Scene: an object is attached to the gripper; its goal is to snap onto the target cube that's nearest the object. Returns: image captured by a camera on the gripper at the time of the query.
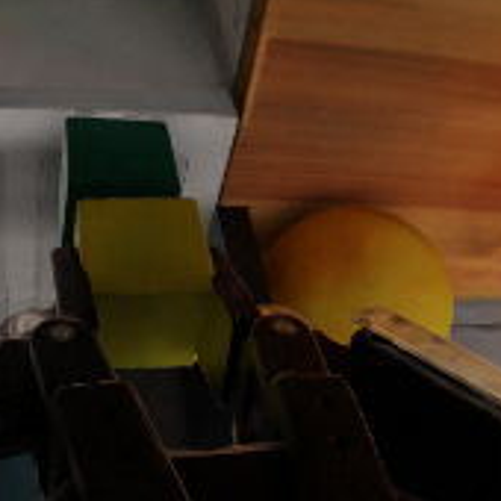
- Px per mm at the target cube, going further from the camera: 2.6
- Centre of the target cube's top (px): (119, 226)
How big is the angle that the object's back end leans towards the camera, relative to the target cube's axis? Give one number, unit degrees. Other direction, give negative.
-0.5
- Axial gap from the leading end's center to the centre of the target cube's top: 10.8 mm
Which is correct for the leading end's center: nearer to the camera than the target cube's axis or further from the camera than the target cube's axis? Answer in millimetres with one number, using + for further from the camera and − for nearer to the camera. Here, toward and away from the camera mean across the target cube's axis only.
-6.5
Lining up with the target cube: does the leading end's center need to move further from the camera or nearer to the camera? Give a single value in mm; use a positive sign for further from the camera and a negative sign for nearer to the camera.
6.5
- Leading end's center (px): (131, 238)
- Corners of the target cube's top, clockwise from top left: (69, 183), (183, 189), (162, 265), (59, 260)
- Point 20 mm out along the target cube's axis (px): (125, 285)
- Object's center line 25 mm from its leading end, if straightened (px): (140, 319)
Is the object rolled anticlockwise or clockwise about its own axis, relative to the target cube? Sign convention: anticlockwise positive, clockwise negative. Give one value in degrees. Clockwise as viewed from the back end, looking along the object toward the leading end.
2.9
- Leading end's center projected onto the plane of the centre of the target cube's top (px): (128, 208)
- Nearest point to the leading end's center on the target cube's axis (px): (122, 257)
